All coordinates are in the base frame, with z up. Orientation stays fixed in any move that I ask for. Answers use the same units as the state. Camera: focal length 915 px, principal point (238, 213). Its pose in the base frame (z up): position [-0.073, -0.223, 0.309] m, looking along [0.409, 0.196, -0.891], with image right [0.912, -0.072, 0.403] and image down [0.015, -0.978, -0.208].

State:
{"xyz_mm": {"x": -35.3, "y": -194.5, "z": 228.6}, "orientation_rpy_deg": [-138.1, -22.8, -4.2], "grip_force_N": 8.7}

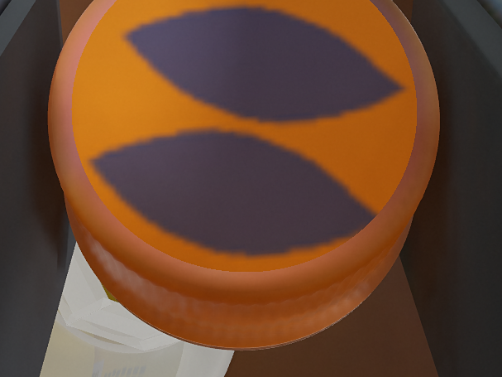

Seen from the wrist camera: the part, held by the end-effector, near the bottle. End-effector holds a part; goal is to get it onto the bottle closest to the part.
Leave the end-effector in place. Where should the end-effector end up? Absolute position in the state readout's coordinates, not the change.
{"x": -35.3, "y": -194.5, "z": 228.6}
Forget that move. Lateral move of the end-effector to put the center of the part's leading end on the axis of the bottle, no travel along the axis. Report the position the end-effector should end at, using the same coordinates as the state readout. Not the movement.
{"x": -34.3, "y": -194.2, "z": 228.6}
